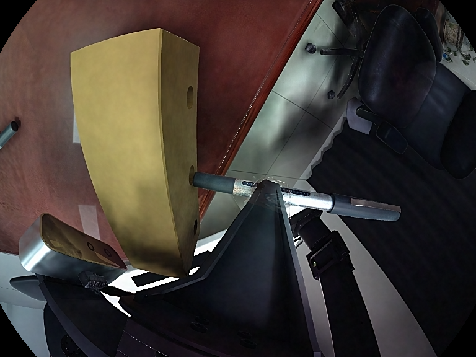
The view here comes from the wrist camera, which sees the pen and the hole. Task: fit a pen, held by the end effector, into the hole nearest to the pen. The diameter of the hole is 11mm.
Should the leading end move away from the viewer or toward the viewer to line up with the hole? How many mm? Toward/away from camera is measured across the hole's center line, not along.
Unclear from this view: probably between 5.0 mm toward and 5.0 mm away. I'd look again from closer, or from another side.
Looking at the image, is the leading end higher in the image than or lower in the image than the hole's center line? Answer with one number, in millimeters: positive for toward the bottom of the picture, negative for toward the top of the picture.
1.9
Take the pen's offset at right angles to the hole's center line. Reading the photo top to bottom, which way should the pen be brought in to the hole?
Toward the top
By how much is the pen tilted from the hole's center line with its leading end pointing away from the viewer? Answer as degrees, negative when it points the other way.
2.9
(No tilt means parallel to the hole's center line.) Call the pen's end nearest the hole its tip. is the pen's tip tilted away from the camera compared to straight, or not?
yes
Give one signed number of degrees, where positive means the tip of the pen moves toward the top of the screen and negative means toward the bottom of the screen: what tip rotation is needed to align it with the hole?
-4.9
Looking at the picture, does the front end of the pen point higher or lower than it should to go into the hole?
higher
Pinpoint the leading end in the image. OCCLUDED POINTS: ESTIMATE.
(194, 178)
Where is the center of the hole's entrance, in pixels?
(191, 175)
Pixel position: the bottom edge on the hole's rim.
(190, 185)
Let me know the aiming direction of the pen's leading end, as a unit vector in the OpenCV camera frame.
[-0.98, -0.18, 0.04]
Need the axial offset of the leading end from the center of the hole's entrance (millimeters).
1.1 mm
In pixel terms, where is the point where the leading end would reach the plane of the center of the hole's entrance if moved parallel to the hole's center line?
(192, 178)
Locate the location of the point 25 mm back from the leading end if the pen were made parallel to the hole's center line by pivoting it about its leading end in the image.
(239, 183)
